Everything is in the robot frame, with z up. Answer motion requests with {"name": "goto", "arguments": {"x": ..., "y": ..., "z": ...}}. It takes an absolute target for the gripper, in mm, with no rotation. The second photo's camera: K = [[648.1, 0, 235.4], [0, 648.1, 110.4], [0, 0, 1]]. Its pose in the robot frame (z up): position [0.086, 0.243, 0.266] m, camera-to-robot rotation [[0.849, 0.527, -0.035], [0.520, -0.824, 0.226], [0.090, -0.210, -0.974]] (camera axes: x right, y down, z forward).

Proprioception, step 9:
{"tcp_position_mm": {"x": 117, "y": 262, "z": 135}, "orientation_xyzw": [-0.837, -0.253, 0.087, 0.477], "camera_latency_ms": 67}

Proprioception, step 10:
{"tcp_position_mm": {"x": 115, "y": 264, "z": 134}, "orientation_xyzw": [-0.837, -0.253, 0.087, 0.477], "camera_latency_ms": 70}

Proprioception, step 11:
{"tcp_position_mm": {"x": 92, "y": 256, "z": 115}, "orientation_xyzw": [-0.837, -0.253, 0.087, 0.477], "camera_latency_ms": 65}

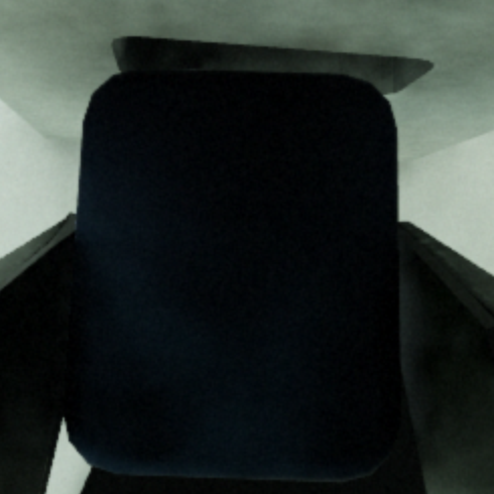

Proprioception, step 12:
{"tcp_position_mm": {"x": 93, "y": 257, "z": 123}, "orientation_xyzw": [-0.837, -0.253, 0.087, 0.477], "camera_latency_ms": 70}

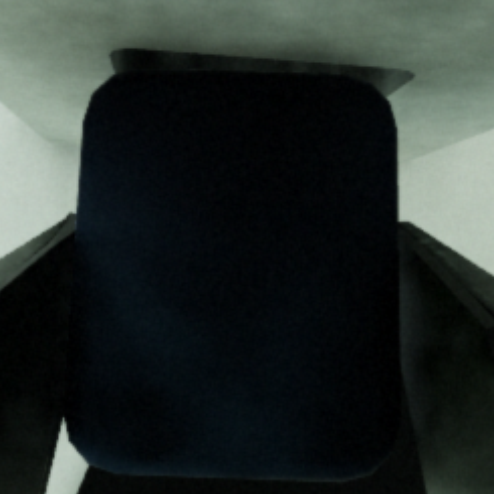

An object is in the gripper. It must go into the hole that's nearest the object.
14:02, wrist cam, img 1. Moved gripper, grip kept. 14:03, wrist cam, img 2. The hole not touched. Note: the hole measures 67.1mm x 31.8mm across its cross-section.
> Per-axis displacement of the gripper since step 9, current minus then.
{"x": -24, "y": -5, "z": -12}

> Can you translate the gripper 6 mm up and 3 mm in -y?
{"name": "goto", "arguments": {"x": 93, "y": 254, "z": 129}}
